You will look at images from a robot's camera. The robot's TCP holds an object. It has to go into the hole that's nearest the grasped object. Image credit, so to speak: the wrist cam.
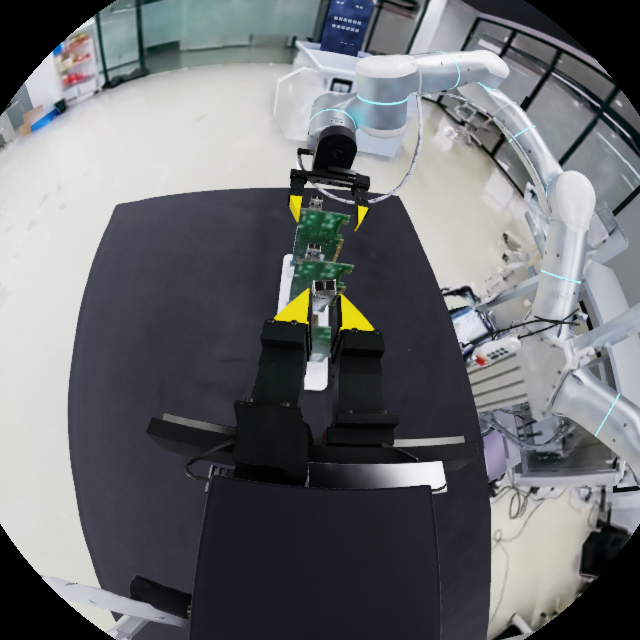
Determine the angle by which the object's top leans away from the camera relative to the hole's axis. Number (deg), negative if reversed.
-20
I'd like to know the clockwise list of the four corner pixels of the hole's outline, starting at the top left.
(303, 313), (318, 314), (318, 324), (302, 323)
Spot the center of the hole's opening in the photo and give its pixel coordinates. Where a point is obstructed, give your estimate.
(310, 318)
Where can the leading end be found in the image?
(319, 301)
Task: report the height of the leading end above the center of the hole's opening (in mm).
33.8
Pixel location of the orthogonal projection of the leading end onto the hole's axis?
(317, 301)
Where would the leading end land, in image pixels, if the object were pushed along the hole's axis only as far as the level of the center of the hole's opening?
(313, 318)
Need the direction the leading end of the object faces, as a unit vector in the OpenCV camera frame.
[-0.05, 0.09, 0.99]
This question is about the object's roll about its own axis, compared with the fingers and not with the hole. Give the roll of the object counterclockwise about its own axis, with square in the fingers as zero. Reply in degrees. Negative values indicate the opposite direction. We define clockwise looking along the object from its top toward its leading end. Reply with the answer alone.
+10
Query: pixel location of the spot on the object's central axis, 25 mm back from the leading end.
(321, 296)
